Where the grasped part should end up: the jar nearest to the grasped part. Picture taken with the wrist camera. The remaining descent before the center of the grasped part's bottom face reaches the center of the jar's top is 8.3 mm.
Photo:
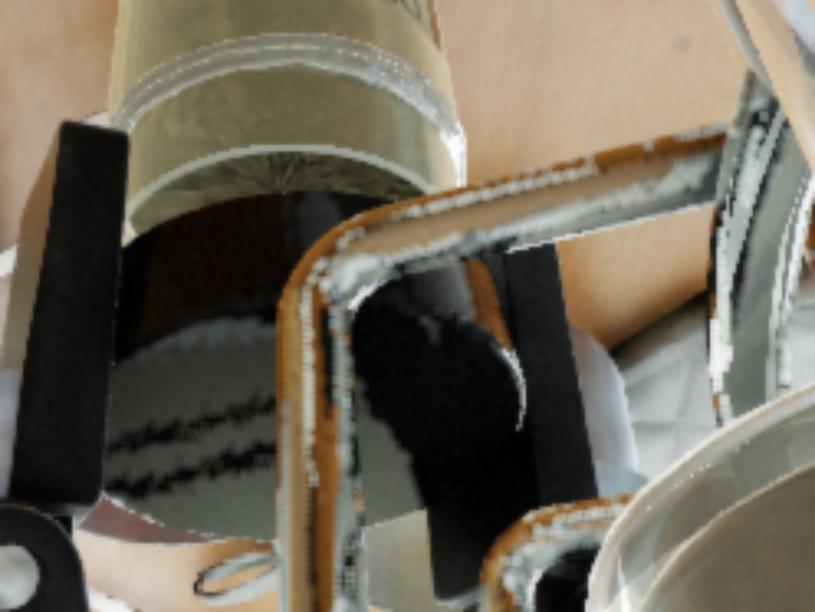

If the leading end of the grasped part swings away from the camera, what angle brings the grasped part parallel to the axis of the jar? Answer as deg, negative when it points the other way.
-1
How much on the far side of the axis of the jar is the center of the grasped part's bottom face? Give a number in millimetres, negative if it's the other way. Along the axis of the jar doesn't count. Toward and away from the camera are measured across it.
0.3
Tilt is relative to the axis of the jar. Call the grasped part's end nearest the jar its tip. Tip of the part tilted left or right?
Left
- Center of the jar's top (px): (285, 267)
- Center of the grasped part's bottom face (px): (285, 332)
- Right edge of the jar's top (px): (469, 261)
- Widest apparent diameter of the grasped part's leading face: 429 px
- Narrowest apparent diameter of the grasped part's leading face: 252 px
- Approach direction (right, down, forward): [0.01, -0.70, 0.71]
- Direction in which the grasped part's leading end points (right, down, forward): [-0.05, -0.69, 0.73]
